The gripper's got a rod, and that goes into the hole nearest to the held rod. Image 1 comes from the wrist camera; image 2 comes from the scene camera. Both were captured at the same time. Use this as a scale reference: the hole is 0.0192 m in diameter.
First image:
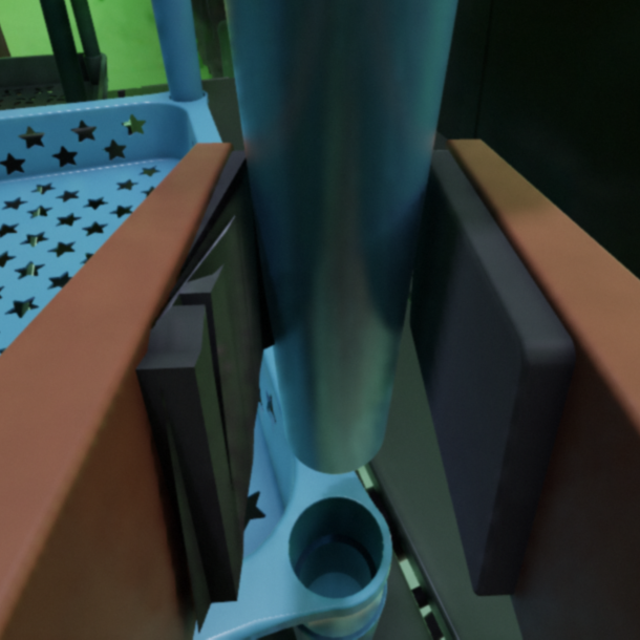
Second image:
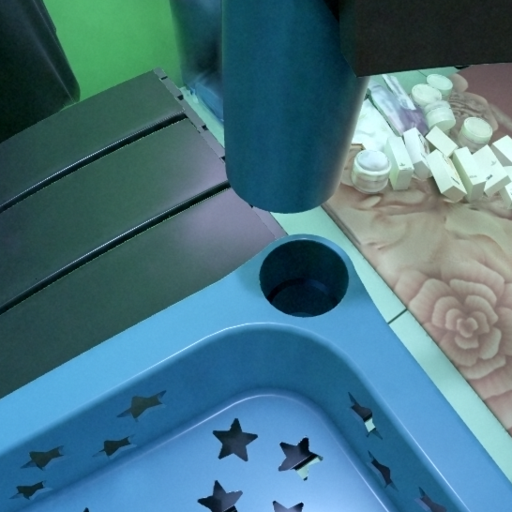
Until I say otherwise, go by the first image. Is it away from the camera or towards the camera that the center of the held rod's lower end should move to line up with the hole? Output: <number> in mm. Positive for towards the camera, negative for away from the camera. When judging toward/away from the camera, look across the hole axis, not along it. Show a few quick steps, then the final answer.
The first image: bottom at (335, 427), hole at (336, 543)
The second image: bottom at (283, 173), hole at (304, 276)
Let g be the gap along the axis, d the offset away from the first image's camera, and s the offset to the right in the first image
s ≈ -0.5 mm
In the first image it looks 17.5 mm out along the axis: 0.4 g + 0.92 d = 17.5
In the second image it looks 15.4 mm out along the axis: 0.51 g - 0.24 d + 0.83 s = 15.4
Solving: g = 33.2 mm, d = 4.6 mm
=> +4.6

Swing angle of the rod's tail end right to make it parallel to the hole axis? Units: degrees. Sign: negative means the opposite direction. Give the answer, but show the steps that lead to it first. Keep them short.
Bottom at (335, 427)
50 mm back along its center line: (338, 198)
If it were straight, that would be at (338, 180)
The difference has a component of 0.2 px right
At about 8.6 px/mm, that's 0.2 / 8.6 = 0.0 mm
Its tail end leans asin(0.0 / 50) = 0° that way
=> 0

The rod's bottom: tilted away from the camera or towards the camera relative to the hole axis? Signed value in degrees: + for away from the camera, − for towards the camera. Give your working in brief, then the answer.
If it were straight, the rod would be seen about 34° from end-on
It's seen about 29° from end-on
Its tail end leans 34 - 29 = 5° towards the camera, so its bottom points away from the camera
=> +5
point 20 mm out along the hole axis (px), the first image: (336, 493)
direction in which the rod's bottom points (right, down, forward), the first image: [-0.02, 0.76, 0.65]
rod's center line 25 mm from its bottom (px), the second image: (302, 26)
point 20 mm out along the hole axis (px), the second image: (308, 219)
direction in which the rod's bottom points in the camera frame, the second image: [-0.16, 0.54, 0.83]
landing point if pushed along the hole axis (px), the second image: (283, 281)
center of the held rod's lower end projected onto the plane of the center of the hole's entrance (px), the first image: (333, 520)

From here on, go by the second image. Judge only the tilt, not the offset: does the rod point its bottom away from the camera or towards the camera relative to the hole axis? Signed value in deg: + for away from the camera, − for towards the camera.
-1
